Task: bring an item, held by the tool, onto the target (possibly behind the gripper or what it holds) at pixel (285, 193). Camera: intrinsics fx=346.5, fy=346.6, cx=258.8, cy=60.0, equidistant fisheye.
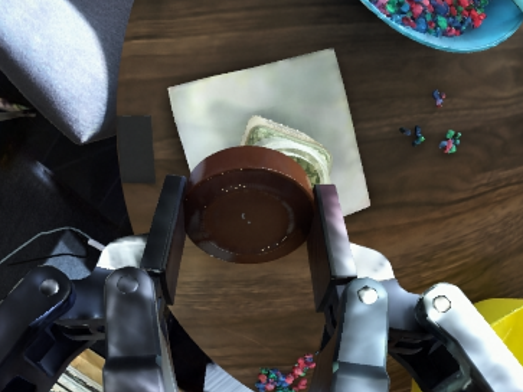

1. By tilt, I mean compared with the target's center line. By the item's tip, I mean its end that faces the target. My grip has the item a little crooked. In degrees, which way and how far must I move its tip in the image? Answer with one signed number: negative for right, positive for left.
5°
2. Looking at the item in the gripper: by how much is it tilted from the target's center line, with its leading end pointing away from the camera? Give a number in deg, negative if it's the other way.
-23
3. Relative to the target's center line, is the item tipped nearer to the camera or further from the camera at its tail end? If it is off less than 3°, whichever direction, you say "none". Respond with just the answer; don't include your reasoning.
Further
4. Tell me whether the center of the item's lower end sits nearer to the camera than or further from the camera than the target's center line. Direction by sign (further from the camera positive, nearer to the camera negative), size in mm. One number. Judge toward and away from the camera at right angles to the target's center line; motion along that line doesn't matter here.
-6.0
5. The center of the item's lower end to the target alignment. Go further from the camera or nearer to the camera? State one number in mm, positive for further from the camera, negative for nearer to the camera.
6.0
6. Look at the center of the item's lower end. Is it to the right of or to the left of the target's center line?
Left
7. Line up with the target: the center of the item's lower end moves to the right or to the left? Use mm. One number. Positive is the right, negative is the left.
13.9
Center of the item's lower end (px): x=248, y=198
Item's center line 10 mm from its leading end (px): x=249, y=218
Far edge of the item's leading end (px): x=262, y=240
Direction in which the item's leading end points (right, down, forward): [-0.04, -0.30, 0.95]
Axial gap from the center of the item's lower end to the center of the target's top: 15.7 mm
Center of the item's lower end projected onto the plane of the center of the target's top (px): x=248, y=187
